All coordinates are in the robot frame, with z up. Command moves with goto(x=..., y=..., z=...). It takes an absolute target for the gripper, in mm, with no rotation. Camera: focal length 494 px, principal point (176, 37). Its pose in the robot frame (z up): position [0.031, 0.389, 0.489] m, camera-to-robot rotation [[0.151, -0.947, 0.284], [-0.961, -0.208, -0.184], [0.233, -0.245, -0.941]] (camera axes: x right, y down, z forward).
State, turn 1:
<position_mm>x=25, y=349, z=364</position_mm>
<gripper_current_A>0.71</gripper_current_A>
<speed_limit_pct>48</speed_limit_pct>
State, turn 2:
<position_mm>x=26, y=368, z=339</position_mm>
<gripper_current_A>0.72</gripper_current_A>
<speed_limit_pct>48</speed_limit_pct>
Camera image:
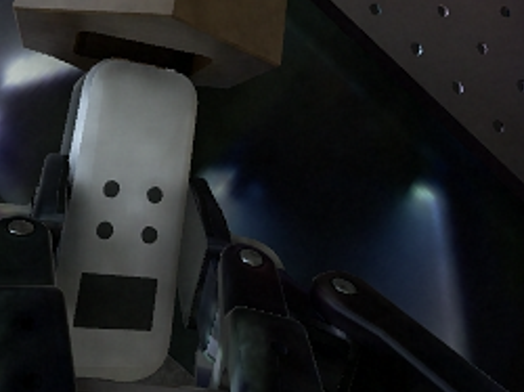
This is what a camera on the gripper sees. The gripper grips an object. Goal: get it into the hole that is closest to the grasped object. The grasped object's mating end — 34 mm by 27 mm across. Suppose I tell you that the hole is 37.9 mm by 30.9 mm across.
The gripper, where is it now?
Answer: x=26, y=368, z=339
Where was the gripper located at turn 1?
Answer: x=25, y=349, z=364
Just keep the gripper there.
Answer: goto(x=26, y=368, z=339)
